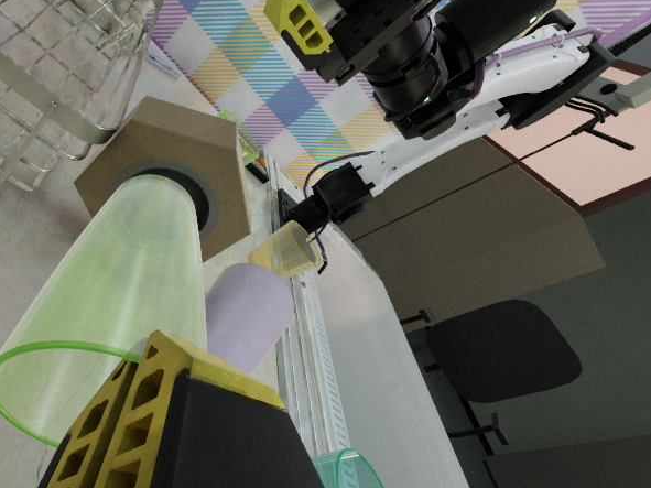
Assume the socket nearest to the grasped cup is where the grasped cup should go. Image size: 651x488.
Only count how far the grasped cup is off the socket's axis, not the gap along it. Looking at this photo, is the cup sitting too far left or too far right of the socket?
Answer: It's sitting too far left.
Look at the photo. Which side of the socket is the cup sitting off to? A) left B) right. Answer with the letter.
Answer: A
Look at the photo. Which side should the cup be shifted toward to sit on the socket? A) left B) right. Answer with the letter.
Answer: B
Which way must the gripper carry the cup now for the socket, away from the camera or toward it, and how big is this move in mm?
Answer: Away from the camera, 3.9 mm.
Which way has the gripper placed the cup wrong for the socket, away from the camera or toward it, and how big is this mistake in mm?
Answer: Toward the camera, 3.9 mm.
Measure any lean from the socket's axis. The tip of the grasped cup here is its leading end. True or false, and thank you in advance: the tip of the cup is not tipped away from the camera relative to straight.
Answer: False
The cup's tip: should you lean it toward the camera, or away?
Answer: toward
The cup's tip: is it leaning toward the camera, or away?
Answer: away
